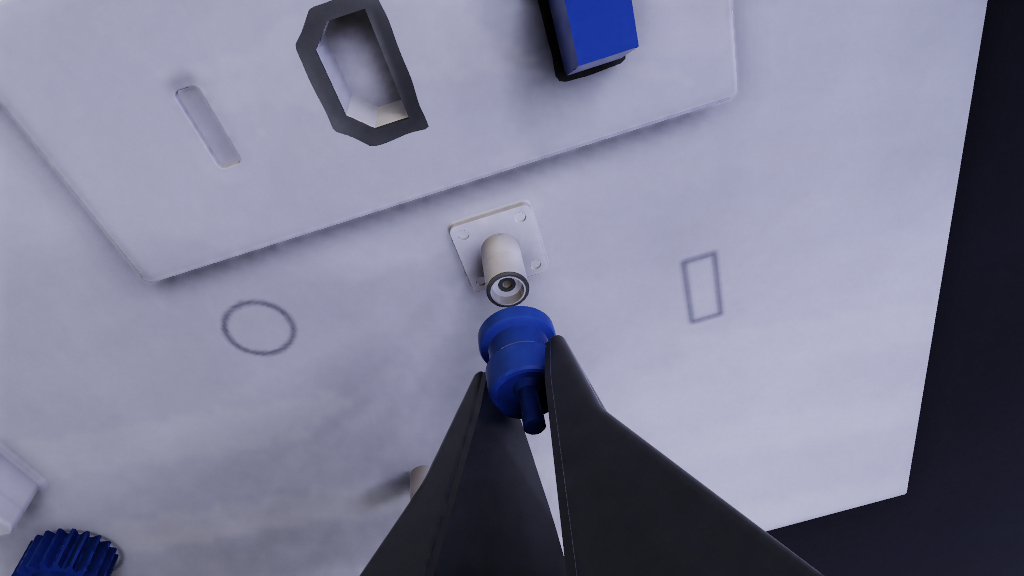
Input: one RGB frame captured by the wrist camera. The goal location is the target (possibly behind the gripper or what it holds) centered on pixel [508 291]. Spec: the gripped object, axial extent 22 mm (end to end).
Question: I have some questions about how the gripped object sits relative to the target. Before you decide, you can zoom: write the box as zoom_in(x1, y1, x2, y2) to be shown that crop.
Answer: zoom_in(390, 230, 650, 490)
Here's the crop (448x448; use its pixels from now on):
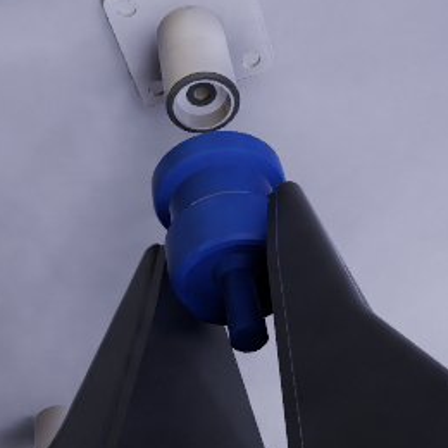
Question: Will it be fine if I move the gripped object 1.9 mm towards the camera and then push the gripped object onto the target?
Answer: Not yet. Tilt the gripped object's back end 3 degrees towards the camera, pivoting on its leading end. Then make that move, and slide it straight on.
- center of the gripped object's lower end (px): (216, 178)
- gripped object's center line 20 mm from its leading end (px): (246, 327)
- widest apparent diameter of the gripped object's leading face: 132 px
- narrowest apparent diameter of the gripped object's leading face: 96 px
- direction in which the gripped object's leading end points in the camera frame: [-0.13, -0.62, 0.78]
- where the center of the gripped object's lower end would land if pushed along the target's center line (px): (205, 118)
